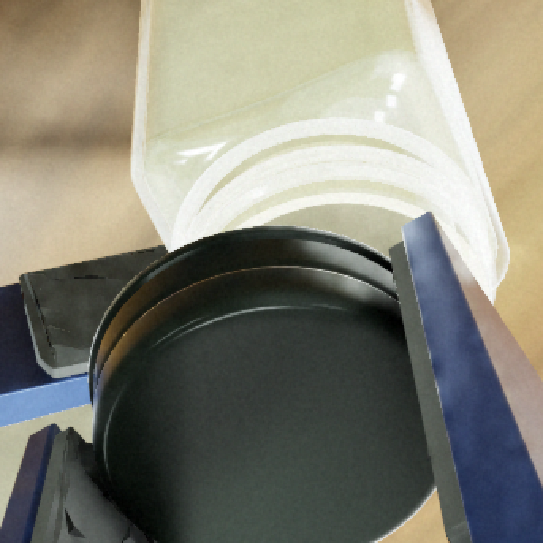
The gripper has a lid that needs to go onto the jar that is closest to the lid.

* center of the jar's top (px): [337, 319]
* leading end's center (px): [266, 372]
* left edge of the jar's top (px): [182, 333]
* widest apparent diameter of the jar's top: 309 px
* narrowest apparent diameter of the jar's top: 240 px
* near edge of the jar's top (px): [326, 189]
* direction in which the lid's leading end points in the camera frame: [-0.02, -0.53, 0.85]
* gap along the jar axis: 2.8 mm
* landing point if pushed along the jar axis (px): [265, 356]
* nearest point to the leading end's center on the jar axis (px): [339, 334]
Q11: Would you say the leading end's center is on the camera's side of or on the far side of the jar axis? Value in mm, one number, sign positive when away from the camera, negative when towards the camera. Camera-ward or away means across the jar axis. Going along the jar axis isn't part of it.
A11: 4.7
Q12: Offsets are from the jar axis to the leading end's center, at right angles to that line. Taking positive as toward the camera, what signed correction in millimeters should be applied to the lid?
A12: +4.7 mm
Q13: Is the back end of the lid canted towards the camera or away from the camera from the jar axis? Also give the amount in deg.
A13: towards, 1.5 degrees
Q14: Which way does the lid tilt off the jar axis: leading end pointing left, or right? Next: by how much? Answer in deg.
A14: left, 2.4 degrees
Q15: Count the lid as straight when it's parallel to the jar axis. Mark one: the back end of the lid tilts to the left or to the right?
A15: right
